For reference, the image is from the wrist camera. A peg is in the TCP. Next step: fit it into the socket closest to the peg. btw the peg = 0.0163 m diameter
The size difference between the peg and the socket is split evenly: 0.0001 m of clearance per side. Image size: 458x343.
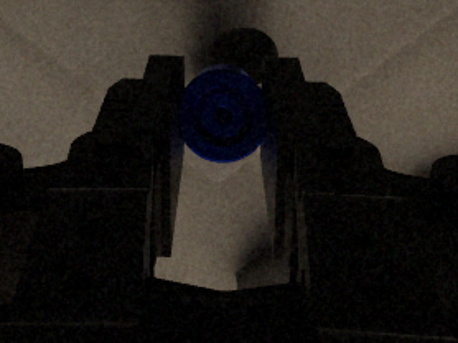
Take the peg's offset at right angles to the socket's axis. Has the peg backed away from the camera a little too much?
Yes
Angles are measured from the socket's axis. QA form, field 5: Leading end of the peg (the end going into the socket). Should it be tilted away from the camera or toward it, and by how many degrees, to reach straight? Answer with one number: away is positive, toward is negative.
-33°
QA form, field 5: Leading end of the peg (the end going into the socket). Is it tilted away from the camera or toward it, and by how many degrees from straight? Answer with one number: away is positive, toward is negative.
33°
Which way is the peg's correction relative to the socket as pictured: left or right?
Right
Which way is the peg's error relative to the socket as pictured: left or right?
Left
